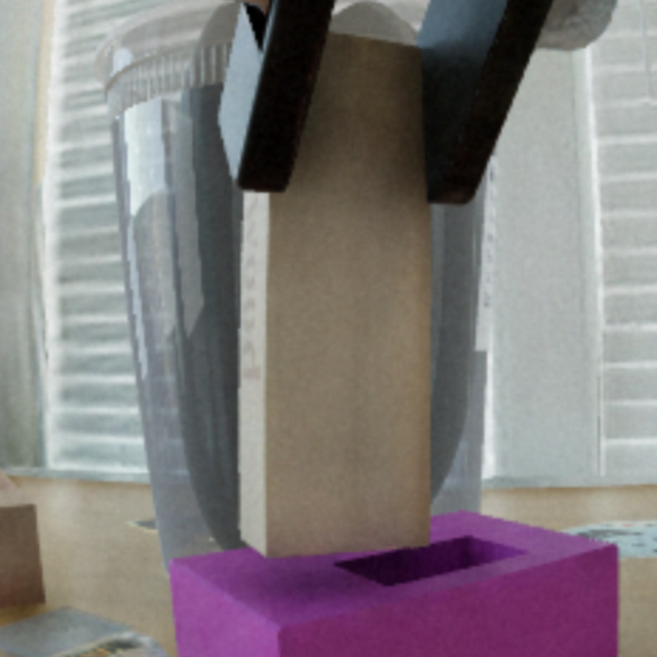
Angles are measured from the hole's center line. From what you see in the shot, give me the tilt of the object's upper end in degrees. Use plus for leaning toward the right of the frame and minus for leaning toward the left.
2°

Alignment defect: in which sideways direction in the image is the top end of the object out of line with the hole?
Right

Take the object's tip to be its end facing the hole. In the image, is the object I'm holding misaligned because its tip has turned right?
No

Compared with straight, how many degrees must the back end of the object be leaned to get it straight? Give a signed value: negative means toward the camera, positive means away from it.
-3°

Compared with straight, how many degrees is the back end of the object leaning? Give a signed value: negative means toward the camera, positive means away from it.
+3°

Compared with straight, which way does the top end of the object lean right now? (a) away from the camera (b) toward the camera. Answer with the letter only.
a

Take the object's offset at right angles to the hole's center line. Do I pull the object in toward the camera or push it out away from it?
Push it out away from the camera, 6.3 mm.

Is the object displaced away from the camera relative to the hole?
No

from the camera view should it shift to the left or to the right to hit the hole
to the right

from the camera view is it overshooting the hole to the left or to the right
to the left

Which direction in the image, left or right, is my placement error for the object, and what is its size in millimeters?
Left, 14.9 mm
